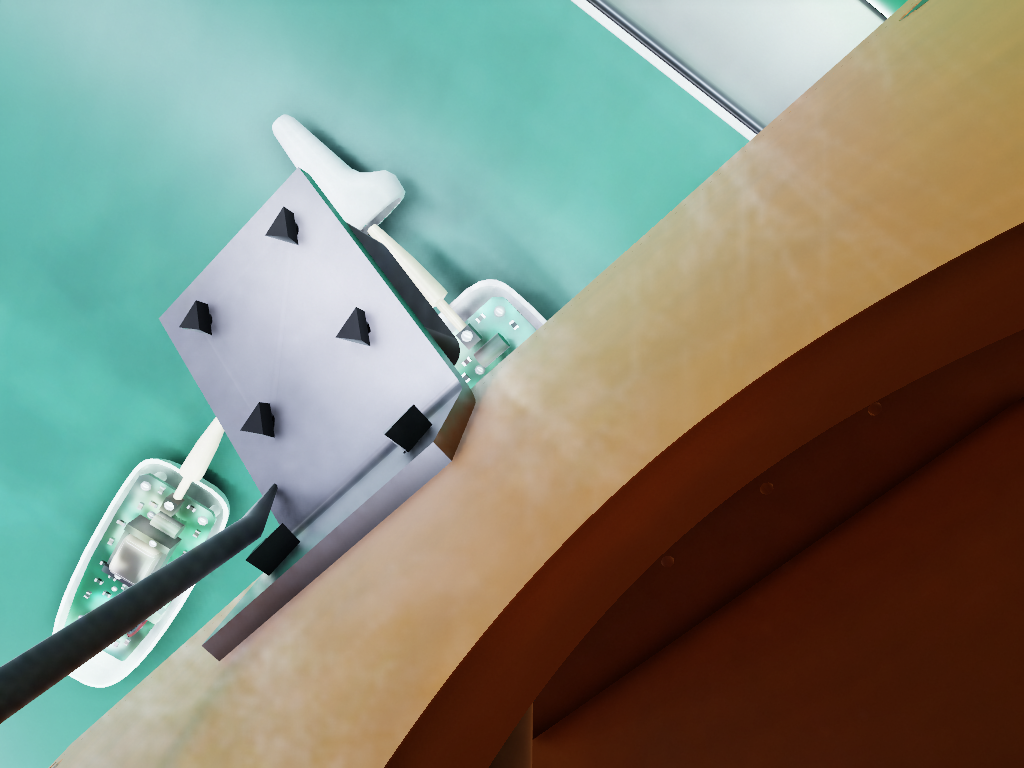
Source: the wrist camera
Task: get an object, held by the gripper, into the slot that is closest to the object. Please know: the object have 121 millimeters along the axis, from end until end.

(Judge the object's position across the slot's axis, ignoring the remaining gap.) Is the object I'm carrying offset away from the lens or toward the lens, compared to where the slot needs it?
It's offset toward the lens.
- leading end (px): (371, 227)
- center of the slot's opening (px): (371, 225)
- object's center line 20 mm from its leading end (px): (426, 287)
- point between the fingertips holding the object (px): (532, 395)
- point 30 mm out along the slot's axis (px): (446, 311)
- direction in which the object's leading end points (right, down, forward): [-0.67, -0.73, -0.14]
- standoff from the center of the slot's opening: 2 mm
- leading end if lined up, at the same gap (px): (377, 232)
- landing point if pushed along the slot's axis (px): (364, 220)
